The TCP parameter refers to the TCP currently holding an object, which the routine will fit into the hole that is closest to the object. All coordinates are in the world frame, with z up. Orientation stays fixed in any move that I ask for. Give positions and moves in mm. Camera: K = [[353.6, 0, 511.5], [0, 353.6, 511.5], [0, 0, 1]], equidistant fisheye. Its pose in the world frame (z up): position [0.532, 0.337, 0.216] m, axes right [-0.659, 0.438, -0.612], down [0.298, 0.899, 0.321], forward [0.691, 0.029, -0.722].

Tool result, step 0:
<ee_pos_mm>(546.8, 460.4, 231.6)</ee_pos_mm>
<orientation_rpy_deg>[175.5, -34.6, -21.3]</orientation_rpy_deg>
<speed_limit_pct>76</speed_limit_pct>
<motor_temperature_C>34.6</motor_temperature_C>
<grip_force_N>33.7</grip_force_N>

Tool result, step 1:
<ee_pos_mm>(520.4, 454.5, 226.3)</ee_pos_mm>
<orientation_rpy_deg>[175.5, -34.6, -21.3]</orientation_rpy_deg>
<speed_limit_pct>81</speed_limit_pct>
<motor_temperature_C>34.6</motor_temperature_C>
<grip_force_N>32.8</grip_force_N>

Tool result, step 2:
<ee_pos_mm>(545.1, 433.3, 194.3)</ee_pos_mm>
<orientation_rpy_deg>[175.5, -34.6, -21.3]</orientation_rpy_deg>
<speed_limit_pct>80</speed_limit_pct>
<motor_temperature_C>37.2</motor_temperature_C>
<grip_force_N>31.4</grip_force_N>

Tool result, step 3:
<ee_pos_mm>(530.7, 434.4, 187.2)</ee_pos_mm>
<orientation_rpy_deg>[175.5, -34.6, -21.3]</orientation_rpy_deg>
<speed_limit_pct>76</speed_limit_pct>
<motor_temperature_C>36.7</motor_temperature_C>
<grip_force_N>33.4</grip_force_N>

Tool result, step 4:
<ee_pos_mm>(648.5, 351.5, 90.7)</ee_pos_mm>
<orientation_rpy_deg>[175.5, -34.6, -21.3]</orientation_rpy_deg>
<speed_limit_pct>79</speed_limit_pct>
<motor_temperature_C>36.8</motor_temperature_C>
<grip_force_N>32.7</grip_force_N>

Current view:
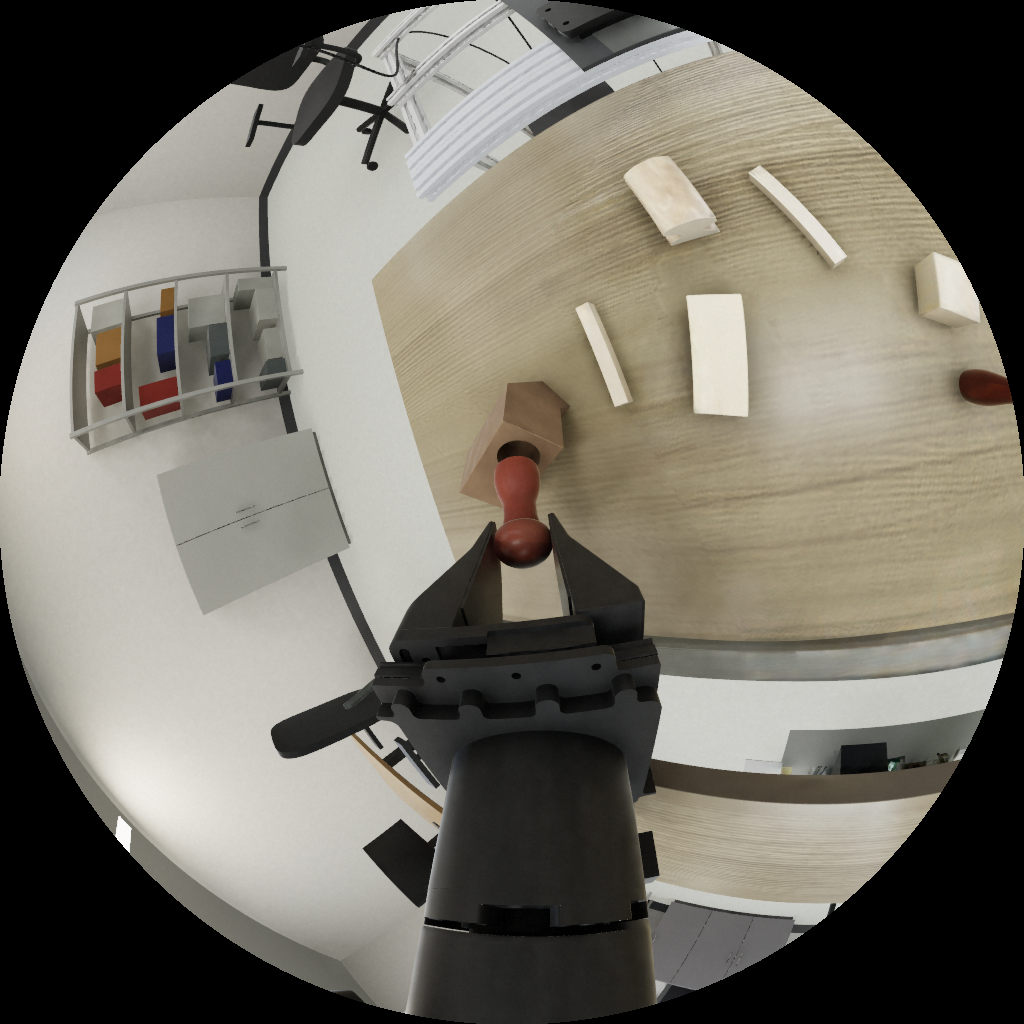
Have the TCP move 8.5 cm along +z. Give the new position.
(648.5, 351.5, 175.7)
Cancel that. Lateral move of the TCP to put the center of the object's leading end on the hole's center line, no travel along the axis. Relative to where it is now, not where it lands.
(2.1, 2.5, -1.7)
